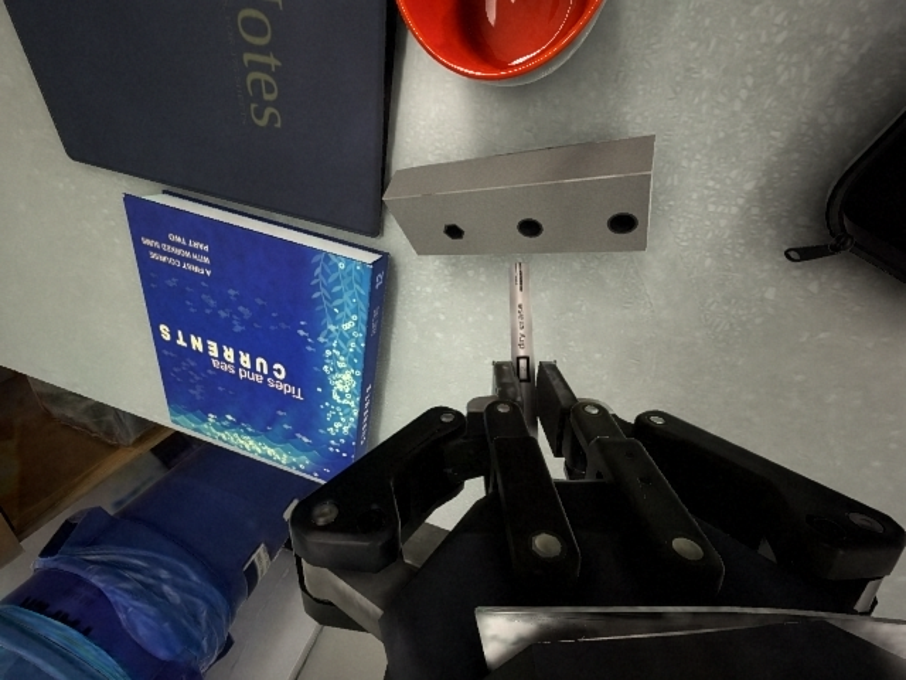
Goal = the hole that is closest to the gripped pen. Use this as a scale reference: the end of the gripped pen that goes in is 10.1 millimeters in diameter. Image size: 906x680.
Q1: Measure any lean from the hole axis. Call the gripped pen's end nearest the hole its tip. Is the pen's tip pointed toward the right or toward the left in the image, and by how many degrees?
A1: Toward the left, 15°
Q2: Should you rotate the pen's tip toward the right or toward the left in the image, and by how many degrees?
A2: Toward the right, 15°
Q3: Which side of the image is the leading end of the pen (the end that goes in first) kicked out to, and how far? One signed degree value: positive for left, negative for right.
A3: 15°
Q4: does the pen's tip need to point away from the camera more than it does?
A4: yes
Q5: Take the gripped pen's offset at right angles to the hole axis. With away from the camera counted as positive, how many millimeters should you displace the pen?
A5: -1.8 mm
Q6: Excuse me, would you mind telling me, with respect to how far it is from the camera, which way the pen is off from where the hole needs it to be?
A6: Too far from the camera
